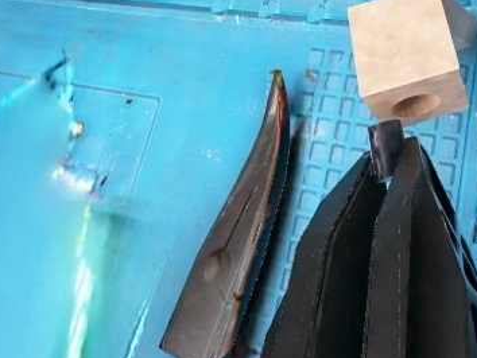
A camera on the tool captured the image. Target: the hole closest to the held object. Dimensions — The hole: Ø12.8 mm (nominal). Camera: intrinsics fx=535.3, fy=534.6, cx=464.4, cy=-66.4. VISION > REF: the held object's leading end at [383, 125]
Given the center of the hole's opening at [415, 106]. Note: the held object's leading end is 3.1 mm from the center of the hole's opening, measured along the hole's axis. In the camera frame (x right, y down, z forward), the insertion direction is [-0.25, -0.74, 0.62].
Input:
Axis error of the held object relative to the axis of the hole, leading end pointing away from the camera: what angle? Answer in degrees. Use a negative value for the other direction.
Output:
-11
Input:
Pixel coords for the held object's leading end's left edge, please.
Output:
[366, 129]
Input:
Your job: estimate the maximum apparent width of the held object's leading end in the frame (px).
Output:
35
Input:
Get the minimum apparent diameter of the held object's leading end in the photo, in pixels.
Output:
7
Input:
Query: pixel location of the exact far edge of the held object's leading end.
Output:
[384, 128]
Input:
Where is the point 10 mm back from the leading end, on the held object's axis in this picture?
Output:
[391, 167]
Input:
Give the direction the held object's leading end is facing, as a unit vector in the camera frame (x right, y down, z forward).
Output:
[-0.26, -0.85, 0.46]
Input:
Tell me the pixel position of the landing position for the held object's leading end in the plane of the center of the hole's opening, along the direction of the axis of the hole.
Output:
[381, 113]
